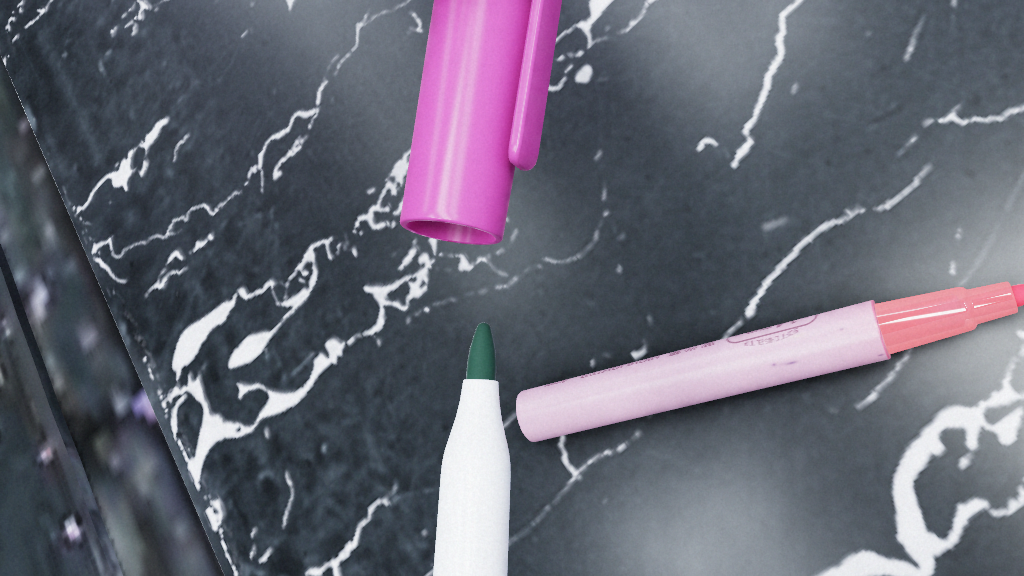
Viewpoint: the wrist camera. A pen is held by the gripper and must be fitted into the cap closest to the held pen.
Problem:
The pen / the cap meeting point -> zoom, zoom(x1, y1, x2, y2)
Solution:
zoom(280, 176, 680, 576)
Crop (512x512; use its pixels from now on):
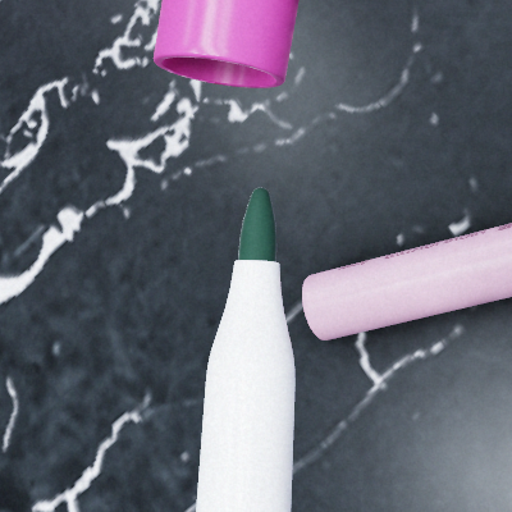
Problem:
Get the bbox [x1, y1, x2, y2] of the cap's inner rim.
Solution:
[162, 57, 275, 85]
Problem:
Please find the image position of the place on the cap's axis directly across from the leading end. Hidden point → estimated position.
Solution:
[205, 158]
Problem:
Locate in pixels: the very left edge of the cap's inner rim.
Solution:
[161, 63]
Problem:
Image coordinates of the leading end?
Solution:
[261, 187]
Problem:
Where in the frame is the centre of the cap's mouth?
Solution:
[219, 72]
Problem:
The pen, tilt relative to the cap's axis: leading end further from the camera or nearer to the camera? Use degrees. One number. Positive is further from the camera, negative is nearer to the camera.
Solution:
1.2
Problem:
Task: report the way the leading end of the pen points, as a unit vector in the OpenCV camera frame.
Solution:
[0.05, -0.99, 0.16]
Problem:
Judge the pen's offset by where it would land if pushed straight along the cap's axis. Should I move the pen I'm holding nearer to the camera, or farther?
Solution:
I should move it nearer.
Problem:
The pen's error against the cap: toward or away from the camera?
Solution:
Away
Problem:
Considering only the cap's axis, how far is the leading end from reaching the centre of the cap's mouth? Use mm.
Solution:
7 mm
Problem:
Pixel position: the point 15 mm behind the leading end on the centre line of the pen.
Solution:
[252, 352]
